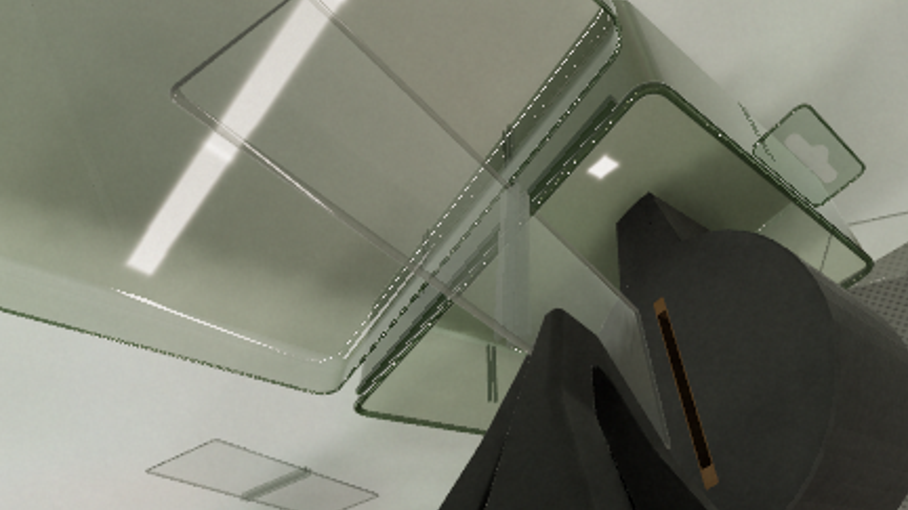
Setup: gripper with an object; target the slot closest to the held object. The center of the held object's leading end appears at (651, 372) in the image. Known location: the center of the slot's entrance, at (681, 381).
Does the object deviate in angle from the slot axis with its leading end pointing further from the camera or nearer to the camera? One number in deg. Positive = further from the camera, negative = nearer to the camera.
4

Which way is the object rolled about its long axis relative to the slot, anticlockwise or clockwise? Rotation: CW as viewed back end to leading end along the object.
anticlockwise

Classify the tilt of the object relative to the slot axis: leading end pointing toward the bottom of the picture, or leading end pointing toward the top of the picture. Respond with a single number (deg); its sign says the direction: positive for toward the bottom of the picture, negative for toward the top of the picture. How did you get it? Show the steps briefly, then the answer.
Leading end at (651, 372)
50 mm back along its center line: (526, 265)
If it were straight, that would be at (489, 321)
The difference has a component of 64.1 px toward the top of the picture
At about 4.61 px/mm, that's 64.1 / 4.61 = 13.9 mm
Its back end leans asin(13.9 / 50) = 16° that way, so its leading end points toward the bottom of the picture
So: 16

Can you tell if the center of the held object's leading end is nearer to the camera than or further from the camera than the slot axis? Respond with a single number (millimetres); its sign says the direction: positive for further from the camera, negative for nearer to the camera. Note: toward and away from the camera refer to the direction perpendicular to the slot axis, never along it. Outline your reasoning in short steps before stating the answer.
Leading end at (651, 372), slot at (681, 381)
Gap along the axis ≈ 12.5 mm
Pushed straight in, it lands at (681, 382)
Its miss has a component of 0.5 px further from the camera
Scale that way ≈ 2.46 px/mm
Offset = 0.5 / 2.46 = 0.2 mm
So: 0.2

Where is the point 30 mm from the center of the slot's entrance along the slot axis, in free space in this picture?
(604, 357)

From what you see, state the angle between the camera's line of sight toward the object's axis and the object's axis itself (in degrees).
45

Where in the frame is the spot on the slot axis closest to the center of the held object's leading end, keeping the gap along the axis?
(652, 372)
